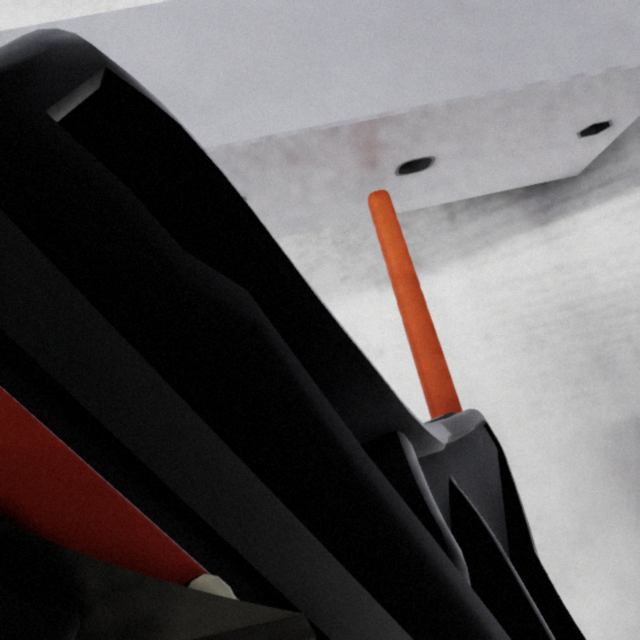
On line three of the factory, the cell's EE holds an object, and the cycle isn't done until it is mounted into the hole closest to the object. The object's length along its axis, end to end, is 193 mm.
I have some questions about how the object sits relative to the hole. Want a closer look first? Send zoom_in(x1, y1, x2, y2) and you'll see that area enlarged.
zoom_in(220, 80, 470, 330)
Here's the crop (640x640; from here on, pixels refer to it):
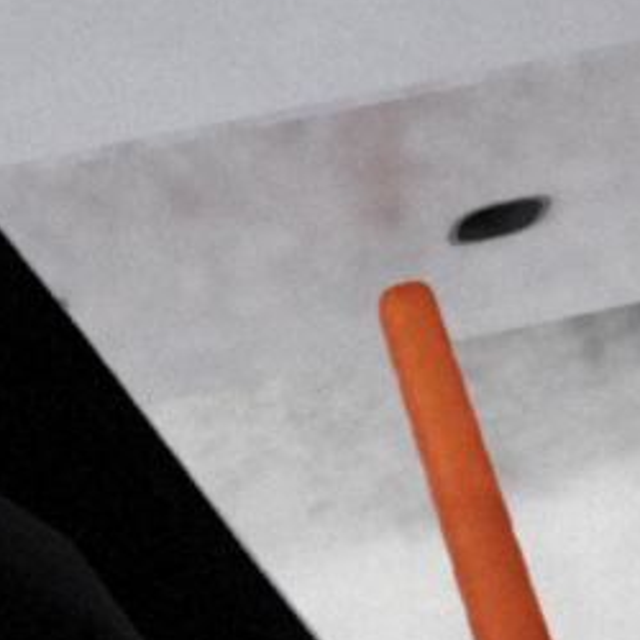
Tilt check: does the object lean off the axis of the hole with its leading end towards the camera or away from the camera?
Away
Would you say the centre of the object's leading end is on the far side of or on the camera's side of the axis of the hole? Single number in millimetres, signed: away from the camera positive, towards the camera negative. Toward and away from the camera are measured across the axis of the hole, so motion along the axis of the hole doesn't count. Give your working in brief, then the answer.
Leading end at [401, 292], hole at [499, 220]
Gap along the axis ≈ 4.4 mm
Pushed straight in, it lands at [388, 242]
Its miss has a component of 10.0 px towards the camera
Scale that way ≈ 4.05 px/mm
Offset = 10.0 / 4.05 = 2.5 mm
Answer: -2.5
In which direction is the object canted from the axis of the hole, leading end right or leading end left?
Left
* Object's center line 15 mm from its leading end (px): [453, 454]
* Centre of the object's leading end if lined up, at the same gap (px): [512, 269]
